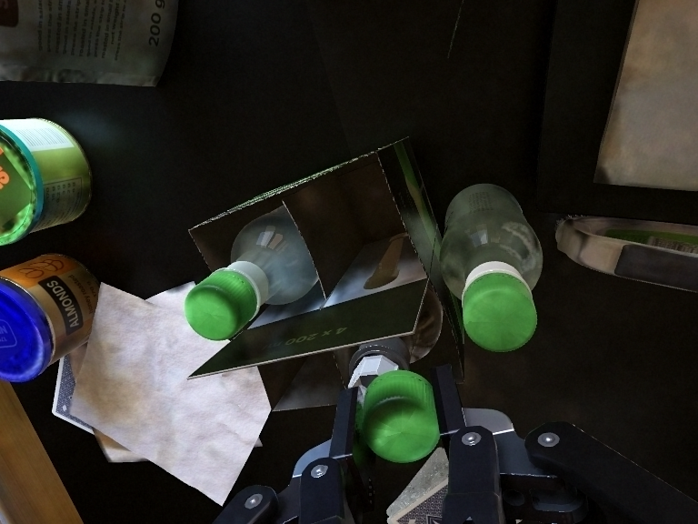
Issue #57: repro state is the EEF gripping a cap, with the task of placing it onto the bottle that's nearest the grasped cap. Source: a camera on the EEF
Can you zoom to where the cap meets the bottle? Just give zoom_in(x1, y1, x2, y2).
zoom_in(340, 290, 530, 480)
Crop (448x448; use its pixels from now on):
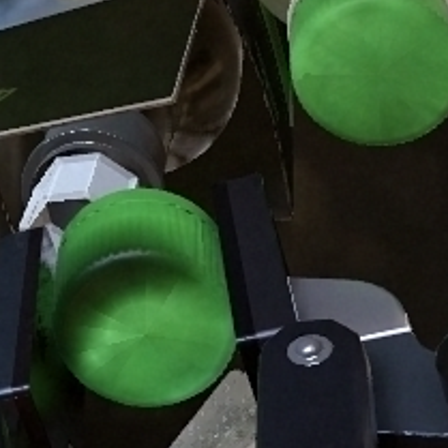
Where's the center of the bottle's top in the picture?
(77, 242)
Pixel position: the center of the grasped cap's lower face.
(142, 263)
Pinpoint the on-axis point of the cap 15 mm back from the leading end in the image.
(144, 325)
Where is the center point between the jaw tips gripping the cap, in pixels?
(146, 259)
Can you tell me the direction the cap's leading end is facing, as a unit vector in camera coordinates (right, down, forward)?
[0.08, -0.29, 0.95]
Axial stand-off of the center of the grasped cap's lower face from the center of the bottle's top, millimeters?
17.5 mm
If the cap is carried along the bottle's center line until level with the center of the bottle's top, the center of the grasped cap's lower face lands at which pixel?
(155, 202)
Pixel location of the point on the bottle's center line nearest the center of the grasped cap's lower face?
(57, 305)
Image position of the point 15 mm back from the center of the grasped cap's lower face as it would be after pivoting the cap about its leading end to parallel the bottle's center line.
(129, 326)
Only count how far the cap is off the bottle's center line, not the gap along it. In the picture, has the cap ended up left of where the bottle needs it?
No
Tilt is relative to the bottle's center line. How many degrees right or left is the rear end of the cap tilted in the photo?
7.5° right.
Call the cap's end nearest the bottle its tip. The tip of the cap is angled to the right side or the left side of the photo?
It is angled to the left side.
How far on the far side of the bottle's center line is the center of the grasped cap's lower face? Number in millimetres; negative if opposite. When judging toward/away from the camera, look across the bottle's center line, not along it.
-11.8
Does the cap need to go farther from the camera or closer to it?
Farther from the camera, by 11.8 mm.
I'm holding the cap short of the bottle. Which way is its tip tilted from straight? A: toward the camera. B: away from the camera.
B
